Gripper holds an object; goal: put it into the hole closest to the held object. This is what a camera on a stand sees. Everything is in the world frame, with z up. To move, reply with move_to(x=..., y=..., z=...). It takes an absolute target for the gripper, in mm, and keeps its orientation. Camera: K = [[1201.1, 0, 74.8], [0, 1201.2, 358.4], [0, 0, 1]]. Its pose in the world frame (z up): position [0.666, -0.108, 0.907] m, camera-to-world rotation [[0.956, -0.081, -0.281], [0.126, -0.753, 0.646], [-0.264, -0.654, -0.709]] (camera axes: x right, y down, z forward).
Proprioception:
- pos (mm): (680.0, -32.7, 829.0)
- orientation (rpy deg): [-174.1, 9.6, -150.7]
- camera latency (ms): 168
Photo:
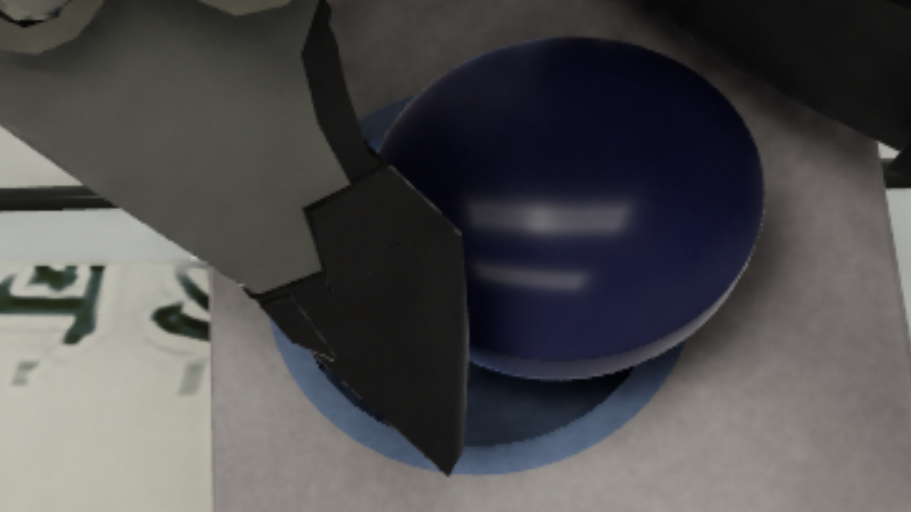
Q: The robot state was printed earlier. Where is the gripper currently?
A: (680.0, -32.7, 829.0)
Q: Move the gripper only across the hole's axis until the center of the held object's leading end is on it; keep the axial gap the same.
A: move_to(x=673.2, y=-33.9, z=828.4)
